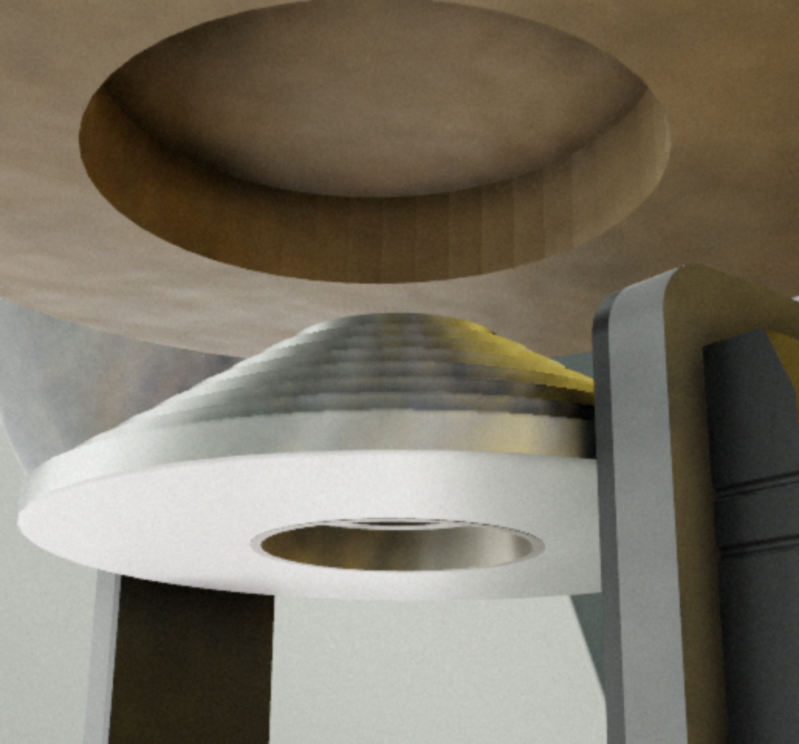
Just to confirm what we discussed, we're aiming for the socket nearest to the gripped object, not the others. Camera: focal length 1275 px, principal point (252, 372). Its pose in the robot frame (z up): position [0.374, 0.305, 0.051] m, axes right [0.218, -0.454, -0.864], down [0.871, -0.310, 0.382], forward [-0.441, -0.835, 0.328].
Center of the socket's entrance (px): (368, 171)
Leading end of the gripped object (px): (394, 351)
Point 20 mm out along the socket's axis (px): (363, 344)
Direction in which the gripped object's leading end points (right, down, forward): [0.03, -0.95, 0.31]
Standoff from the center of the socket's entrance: 19.5 mm
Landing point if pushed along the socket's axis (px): (397, 185)
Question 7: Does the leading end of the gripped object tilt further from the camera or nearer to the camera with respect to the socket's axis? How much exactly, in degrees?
Nearer, 1°
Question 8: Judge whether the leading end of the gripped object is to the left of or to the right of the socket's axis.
Right
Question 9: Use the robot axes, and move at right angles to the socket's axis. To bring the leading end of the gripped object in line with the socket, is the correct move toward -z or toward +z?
+z
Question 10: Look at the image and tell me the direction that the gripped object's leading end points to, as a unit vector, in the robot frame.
[-0.96, 0.02, -0.29]
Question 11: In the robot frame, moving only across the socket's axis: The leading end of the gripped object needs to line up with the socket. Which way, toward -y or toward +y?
+y
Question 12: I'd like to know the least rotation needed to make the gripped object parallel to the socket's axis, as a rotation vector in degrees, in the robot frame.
[0, -1, 1]
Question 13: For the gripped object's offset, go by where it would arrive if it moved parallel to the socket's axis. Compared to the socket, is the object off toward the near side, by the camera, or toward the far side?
Toward the far side, 3.2 mm.
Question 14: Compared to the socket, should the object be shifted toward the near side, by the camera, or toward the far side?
Toward the near side, 3.2 mm.
